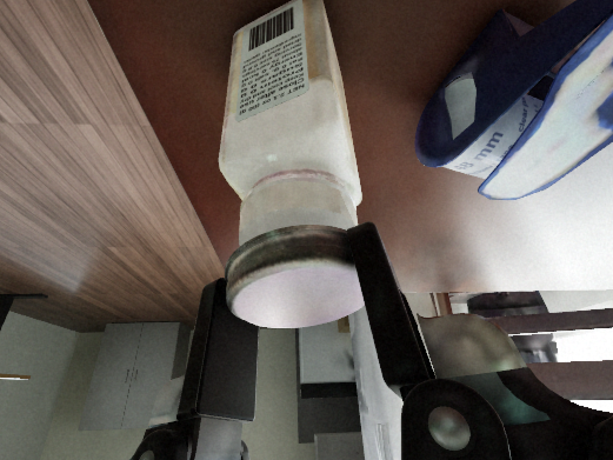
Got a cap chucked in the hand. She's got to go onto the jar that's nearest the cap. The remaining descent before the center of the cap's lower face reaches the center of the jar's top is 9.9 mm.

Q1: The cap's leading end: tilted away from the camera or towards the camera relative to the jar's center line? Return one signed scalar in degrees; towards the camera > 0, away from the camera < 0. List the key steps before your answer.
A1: If it were straight, the cap would be seen about 66° from end-on
It's seen about 60° from end-on
Its tail end leans 66 - 60 = 6° towards the camera, so its leading end points away from the camera
Answer: -6
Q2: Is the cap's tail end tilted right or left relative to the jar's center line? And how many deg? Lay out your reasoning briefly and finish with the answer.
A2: Leading end at (298, 271)
10 mm back along its center line: (302, 300)
If it were straight, that would be at (300, 302)
The difference has a component of 2.6 px right
At about 3.43 px/mm, that's 2.6 / 3.43 = 0.8 mm
Its tail end leans asin(0.8 / 10) = 5° that way, so its leading end points left
Answer: Right, 5 deg
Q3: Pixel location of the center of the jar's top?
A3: (298, 243)
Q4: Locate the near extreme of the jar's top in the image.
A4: (297, 206)
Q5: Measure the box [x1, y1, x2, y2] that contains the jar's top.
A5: [238, 207, 358, 268]
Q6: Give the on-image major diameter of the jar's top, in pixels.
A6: 120 px
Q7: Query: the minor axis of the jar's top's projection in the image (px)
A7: 61 px
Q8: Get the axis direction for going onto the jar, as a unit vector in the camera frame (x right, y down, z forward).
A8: [-0.03, -0.90, 0.43]
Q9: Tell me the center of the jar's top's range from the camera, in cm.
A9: 8.9 cm
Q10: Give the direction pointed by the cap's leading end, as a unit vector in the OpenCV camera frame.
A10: [-0.10, -0.84, 0.53]
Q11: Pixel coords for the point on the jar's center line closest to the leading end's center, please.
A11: (299, 271)
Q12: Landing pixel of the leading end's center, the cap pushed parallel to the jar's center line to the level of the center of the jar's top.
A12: (297, 243)
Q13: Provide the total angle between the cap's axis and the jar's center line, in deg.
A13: 8 deg
